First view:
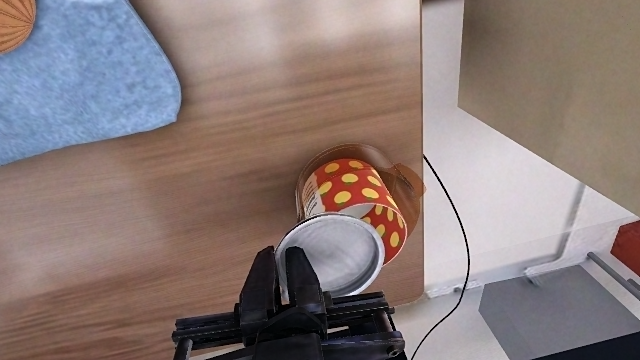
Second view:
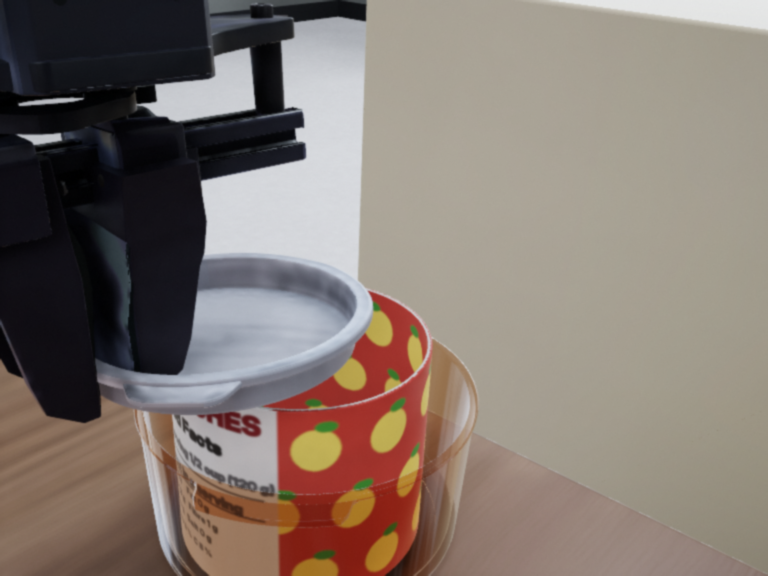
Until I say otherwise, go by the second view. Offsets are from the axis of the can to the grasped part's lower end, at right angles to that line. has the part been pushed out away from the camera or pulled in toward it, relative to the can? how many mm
pulled in toward the camera, 11.6 mm
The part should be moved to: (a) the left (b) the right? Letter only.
b
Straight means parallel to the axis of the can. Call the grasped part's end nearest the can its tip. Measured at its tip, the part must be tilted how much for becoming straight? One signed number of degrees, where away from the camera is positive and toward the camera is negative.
+4°
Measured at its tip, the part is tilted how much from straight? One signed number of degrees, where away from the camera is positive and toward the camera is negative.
-4°
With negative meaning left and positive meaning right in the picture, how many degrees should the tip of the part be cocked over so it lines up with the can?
-3°
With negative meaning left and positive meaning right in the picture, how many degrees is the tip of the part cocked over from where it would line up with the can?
3°
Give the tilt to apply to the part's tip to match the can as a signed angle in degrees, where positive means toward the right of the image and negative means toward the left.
-3°
